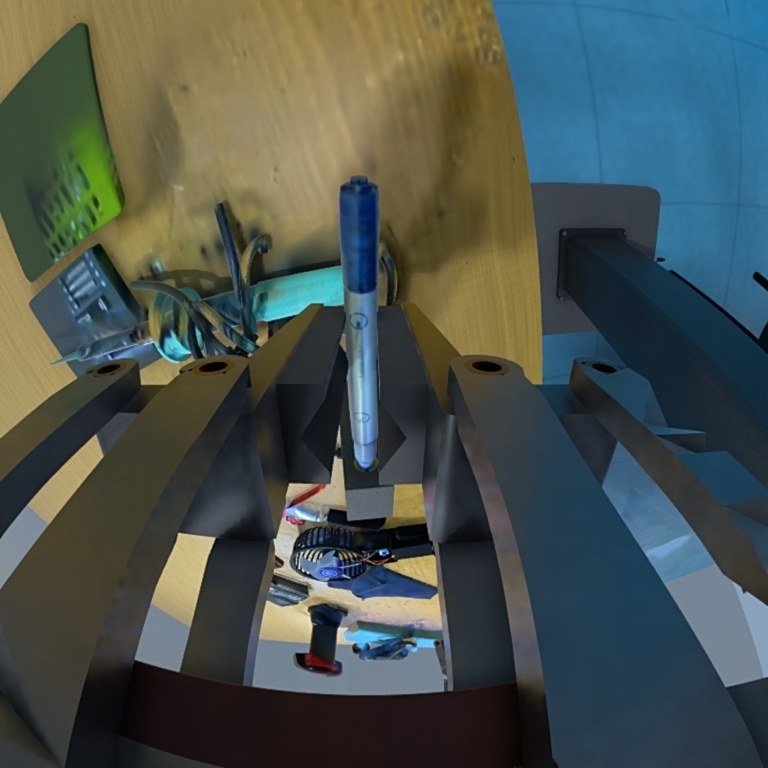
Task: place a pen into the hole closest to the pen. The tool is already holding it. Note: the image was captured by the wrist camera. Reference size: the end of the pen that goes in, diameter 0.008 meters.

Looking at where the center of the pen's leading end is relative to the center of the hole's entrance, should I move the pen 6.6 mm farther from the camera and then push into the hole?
Not yet. Swing the pen's tail end 7 deg farther from the camera, pivoting on its leading end. Then make that move, and push it straight in.
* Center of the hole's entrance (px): (366, 462)
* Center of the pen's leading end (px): (366, 473)
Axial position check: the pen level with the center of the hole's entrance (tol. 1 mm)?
Yes
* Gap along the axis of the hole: 0.1 mm
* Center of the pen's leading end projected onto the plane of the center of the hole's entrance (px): (366, 473)
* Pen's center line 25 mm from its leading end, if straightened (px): (365, 434)
